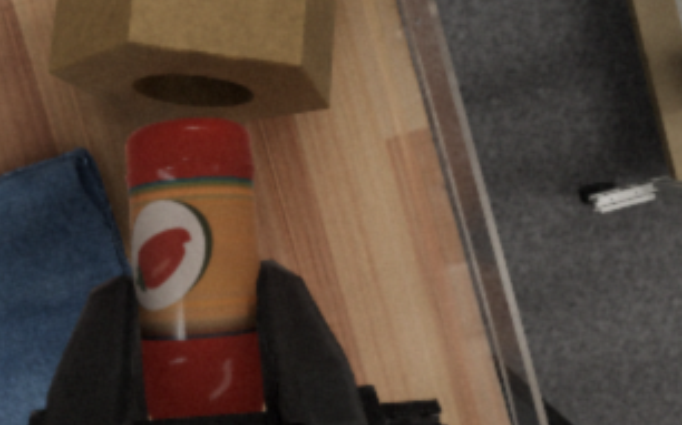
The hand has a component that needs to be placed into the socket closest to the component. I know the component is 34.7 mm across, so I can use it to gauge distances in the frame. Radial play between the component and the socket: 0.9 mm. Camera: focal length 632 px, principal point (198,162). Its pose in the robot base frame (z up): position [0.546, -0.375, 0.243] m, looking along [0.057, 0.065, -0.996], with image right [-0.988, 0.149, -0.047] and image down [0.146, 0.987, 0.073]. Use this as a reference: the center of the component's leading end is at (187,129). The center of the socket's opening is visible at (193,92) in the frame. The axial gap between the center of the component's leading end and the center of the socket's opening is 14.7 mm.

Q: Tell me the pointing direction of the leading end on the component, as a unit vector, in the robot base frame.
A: [-0.06, -0.97, -0.25]
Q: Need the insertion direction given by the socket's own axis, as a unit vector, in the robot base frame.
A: [-0.22, -0.95, -0.22]
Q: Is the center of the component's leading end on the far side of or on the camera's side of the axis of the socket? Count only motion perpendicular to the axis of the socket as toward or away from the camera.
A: camera's side
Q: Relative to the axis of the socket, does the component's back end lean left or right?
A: right
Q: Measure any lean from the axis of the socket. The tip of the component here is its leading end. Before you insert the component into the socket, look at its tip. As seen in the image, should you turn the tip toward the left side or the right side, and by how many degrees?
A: The right side, 9 degrees
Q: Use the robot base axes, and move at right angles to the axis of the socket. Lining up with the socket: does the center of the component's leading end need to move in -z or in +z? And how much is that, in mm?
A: Hard to tell from this view: probably between 20.0 mm -z and 8.0 mm -z. A closer look or another angle would help.
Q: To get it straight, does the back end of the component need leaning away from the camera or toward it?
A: Away from the camera
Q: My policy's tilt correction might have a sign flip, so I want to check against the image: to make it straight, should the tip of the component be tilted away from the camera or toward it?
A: The tip should be tilted toward the camera.
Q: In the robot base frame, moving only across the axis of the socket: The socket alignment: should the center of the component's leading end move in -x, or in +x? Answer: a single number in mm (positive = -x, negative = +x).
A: -1.2
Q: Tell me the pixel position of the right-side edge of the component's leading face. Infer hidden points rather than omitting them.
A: (245,126)
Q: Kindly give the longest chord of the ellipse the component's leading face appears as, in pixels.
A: 117 px
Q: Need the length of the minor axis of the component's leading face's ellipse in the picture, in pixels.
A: 27 px
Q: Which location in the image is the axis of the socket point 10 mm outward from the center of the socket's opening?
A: (190,124)
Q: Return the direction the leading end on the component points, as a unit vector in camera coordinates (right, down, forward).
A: [-0.07, -0.98, 0.18]
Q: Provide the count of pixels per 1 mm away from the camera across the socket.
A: 0.8
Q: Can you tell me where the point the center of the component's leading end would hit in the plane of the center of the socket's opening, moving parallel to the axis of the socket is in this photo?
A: (192,77)
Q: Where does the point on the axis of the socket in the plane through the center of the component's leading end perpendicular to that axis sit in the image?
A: (188,140)
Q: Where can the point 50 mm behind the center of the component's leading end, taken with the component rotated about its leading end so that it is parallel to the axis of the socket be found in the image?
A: (170,317)
